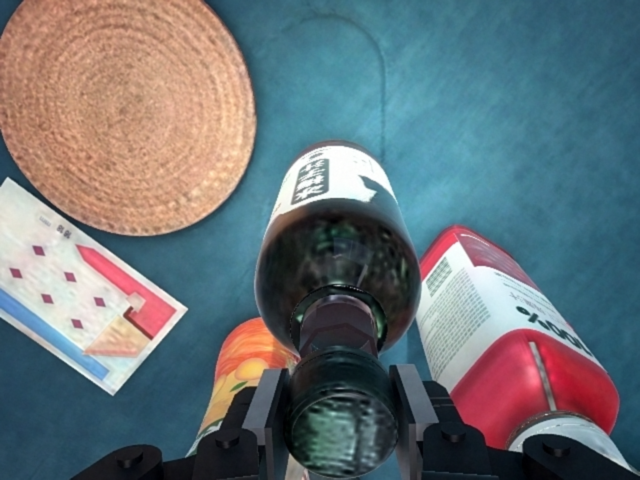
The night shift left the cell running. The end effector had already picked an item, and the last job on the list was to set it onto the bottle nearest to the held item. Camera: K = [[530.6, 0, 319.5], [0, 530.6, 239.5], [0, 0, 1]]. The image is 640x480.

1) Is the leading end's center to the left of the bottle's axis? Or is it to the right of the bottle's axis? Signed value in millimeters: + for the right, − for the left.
0
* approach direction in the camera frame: [0.02, -0.34, 0.94]
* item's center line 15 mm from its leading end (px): [341, 426]
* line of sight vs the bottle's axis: 33°
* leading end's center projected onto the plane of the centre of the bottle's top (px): [338, 367]
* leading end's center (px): [339, 390]
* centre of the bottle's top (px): [339, 358]
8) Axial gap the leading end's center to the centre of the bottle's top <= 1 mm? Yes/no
no
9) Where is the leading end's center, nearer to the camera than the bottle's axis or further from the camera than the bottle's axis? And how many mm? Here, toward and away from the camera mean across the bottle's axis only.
further, 3 mm
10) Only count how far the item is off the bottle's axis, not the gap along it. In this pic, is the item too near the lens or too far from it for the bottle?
Too far
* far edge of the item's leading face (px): [340, 432]
